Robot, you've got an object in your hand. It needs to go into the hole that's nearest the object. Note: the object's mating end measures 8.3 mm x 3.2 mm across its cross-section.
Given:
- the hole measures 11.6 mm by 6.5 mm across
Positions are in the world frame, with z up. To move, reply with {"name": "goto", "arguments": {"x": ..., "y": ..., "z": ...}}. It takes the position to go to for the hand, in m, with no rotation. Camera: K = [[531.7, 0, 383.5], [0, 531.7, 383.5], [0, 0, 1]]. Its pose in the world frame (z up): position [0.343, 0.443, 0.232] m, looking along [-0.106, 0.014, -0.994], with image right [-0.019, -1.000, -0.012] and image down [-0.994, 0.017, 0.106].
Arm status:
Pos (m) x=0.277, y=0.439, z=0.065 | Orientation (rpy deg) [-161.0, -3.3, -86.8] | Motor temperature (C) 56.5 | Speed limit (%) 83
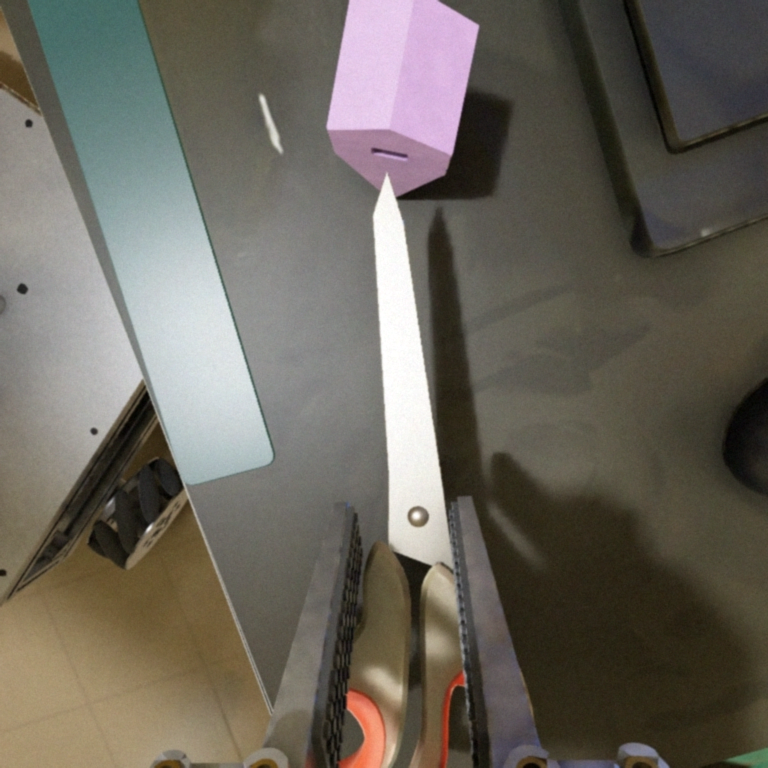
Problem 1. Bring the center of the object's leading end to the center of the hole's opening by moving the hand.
{"name": "goto", "arguments": {"x": 0.283, "y": 0.438, "z": 0.063}}
